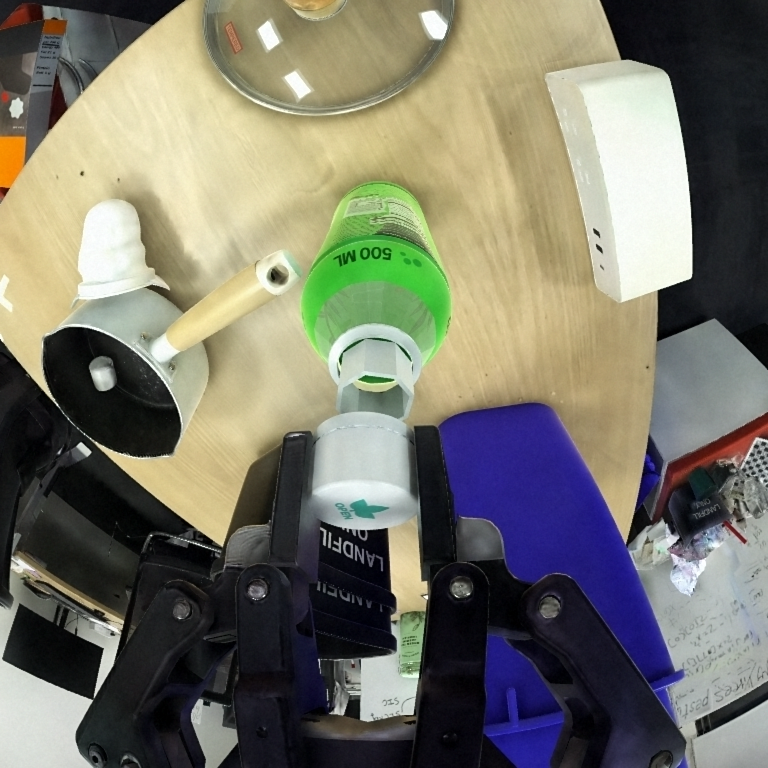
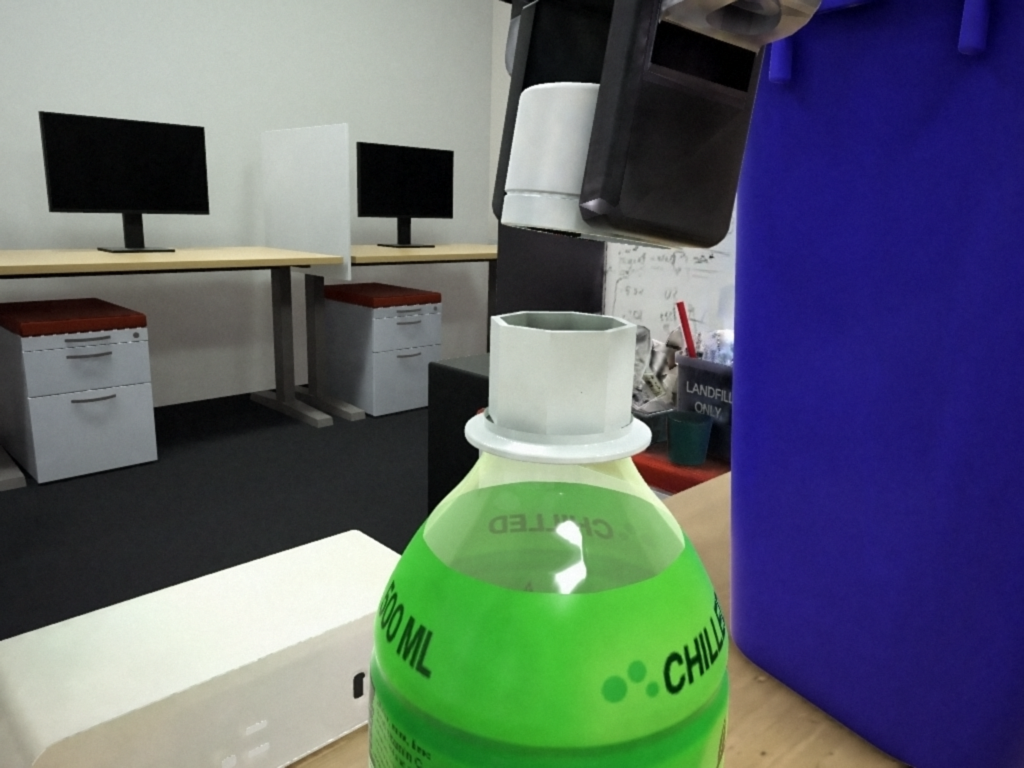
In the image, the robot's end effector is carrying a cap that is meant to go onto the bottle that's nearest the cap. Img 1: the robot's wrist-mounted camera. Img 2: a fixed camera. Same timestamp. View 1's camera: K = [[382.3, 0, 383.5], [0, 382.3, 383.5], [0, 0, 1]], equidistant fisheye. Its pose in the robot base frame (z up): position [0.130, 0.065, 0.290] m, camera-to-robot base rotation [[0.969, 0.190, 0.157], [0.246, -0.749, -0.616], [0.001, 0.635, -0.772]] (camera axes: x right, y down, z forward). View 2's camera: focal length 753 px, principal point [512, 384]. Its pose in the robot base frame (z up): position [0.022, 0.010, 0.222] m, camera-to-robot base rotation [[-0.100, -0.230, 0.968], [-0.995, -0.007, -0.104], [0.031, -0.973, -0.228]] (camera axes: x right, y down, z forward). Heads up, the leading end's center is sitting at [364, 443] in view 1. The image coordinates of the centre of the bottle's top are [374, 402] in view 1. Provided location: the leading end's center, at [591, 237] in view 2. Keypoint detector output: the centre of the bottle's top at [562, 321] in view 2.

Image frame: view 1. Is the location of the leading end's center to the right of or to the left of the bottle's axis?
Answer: left

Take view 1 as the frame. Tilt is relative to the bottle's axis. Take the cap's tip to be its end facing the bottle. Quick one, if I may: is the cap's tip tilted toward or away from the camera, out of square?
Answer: Toward

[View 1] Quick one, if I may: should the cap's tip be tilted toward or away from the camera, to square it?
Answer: Away

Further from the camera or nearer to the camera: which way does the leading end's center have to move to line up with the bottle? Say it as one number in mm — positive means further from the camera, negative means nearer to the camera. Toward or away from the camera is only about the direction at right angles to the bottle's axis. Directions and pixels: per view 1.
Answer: -3.4

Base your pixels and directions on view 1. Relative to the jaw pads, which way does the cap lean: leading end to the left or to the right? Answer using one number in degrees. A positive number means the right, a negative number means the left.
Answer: 1
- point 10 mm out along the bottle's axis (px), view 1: [373, 425]
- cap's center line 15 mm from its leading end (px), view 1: [363, 490]
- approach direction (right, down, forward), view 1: [0.00, -0.64, 0.77]
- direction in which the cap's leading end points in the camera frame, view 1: [-0.01, -0.73, 0.68]
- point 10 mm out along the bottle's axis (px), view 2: [565, 261]
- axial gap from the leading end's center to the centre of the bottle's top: 13.9 mm
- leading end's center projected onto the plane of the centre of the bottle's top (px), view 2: [586, 322]
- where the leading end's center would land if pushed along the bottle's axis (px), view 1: [366, 410]

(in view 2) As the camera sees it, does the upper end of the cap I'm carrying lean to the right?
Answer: Yes
